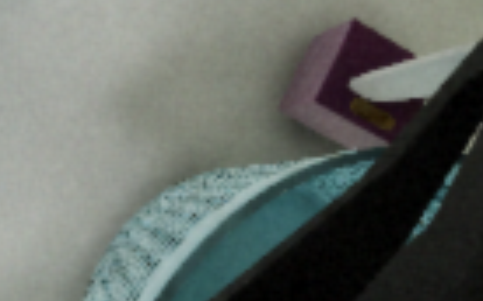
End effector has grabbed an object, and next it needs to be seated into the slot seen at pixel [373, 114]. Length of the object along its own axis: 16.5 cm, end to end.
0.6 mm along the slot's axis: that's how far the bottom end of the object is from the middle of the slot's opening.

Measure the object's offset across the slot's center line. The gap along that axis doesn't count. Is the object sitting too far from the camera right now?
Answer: No

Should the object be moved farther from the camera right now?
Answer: Yes

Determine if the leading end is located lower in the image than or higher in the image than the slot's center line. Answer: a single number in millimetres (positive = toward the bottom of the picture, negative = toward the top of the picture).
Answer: -6.7

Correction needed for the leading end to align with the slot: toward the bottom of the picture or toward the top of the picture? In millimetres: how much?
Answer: 6.7 mm down

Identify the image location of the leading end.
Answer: (360, 91)

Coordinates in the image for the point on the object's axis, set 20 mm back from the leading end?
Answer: (392, 85)

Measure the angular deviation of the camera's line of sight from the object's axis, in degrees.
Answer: 23

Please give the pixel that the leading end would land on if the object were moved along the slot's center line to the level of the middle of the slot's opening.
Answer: (360, 91)

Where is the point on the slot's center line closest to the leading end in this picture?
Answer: (374, 114)

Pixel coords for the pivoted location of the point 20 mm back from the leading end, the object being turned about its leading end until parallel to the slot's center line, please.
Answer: (392, 84)

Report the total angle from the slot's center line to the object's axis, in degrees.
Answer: 1
